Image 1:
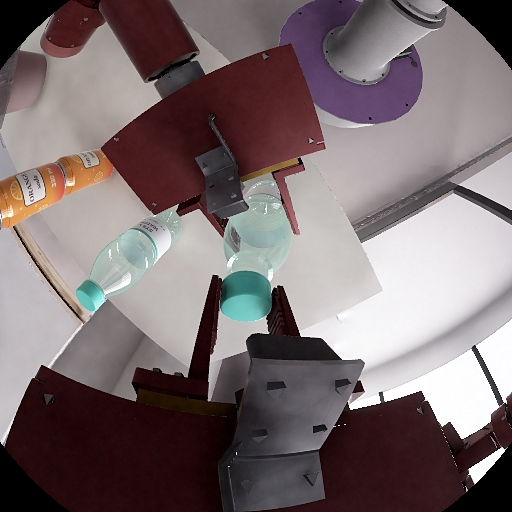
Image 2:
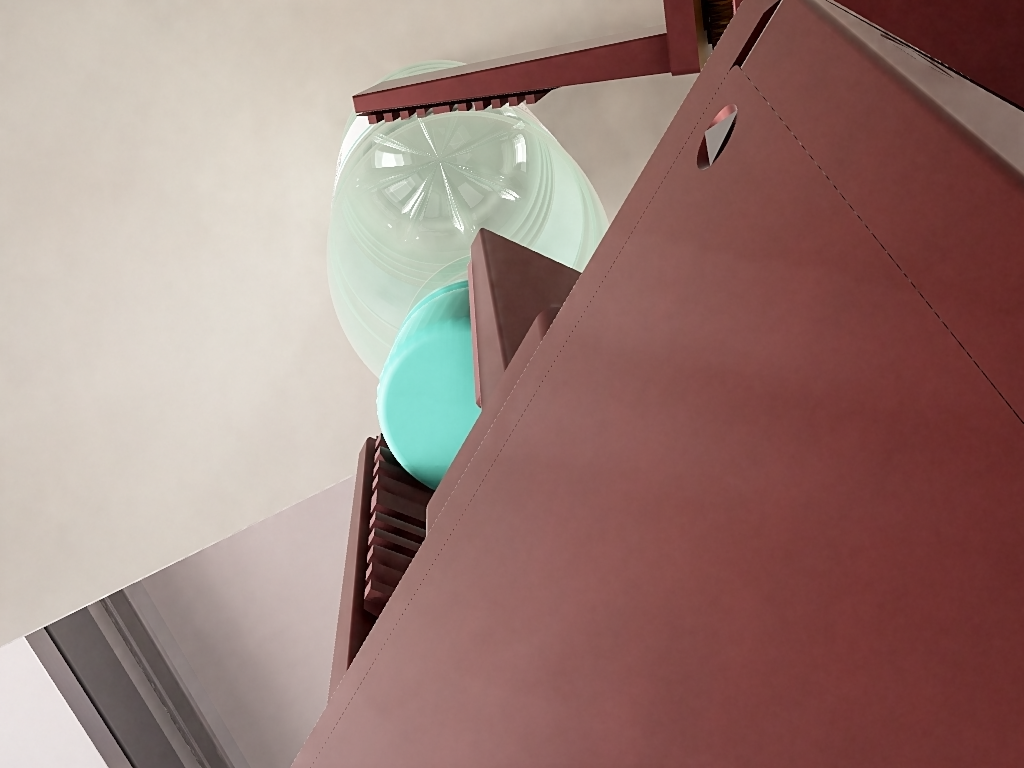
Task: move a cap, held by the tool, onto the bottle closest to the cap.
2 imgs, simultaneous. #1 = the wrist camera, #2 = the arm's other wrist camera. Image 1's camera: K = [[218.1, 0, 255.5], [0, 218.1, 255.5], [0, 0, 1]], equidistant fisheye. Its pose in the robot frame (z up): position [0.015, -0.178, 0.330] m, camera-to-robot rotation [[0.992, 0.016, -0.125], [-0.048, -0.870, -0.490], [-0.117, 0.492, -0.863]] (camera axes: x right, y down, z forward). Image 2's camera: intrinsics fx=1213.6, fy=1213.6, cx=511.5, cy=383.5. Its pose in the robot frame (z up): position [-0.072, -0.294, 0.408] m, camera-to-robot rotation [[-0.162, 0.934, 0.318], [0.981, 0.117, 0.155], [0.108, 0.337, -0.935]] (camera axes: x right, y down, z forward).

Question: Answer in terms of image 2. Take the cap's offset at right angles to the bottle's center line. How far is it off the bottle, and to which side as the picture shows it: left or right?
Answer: 1.9 mm to the left
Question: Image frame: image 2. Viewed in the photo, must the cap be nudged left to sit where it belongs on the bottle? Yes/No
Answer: No
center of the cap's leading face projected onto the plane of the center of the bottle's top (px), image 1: (249, 274)
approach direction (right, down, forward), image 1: [0.12, -0.49, 0.86]
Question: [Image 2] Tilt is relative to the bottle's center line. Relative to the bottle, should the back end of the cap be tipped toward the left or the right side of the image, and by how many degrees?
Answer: Toward the right side, 14.1 degrees
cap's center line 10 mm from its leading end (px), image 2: (483, 396)
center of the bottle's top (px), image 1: (249, 271)
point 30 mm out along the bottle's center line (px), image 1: (242, 299)
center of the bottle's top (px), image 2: (496, 344)
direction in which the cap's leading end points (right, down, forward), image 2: [0.12, -0.43, 0.90]
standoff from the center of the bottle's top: 16.0 mm
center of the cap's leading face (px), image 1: (245, 288)
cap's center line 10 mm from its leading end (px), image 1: (245, 300)
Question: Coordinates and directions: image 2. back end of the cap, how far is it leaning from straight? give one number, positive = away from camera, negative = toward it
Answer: +2.1°
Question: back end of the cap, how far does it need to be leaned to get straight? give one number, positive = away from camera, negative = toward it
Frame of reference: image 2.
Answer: -2.1°
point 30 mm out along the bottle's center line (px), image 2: (514, 403)
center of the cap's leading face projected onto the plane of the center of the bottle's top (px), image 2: (483, 340)
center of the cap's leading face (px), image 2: (491, 369)
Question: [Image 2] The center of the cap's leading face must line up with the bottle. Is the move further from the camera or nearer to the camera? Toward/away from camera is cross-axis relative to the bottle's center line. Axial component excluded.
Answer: further
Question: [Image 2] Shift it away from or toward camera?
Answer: Away
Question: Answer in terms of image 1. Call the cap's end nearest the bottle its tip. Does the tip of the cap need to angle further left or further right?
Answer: Further right
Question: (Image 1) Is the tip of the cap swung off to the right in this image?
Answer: No.
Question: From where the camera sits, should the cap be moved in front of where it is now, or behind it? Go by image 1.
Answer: in front
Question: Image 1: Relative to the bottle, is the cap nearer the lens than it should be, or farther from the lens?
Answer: Farther
